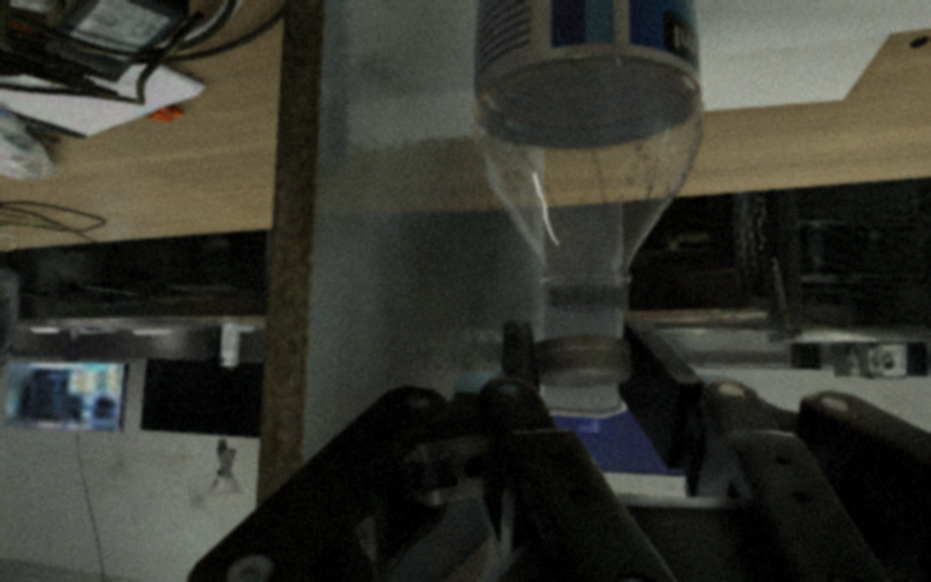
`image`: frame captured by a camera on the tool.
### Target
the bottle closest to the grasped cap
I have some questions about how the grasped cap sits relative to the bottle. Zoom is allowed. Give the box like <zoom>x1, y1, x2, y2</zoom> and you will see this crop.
<zoom>500, 250, 690, 440</zoom>
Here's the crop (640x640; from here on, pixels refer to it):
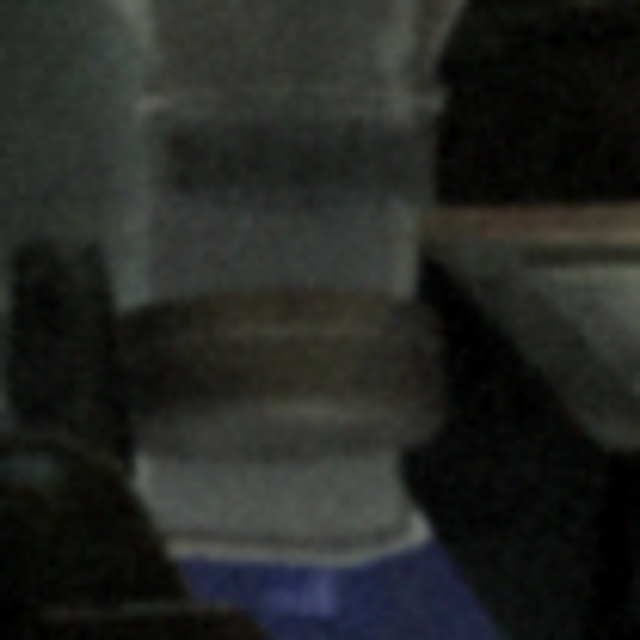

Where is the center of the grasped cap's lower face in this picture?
(268, 323)

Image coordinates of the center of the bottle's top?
(287, 202)

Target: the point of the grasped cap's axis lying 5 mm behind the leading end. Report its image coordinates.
(271, 385)

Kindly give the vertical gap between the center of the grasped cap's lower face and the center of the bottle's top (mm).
10.8 mm

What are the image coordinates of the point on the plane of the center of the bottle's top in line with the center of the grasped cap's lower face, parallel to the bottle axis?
(267, 189)

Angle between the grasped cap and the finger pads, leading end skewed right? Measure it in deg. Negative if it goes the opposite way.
-1

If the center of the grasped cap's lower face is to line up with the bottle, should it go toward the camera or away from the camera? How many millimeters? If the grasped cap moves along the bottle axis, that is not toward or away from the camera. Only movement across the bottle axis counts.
Hard to tell from this view: probably between 4.0 mm toward and 19.0 mm away. A closer look or another angle would help.

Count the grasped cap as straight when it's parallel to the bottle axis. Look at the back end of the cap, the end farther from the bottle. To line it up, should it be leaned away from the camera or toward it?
Away

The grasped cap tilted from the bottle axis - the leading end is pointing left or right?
left

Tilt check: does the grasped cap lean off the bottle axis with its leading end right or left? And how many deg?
left, 3°

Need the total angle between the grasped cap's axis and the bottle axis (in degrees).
10°
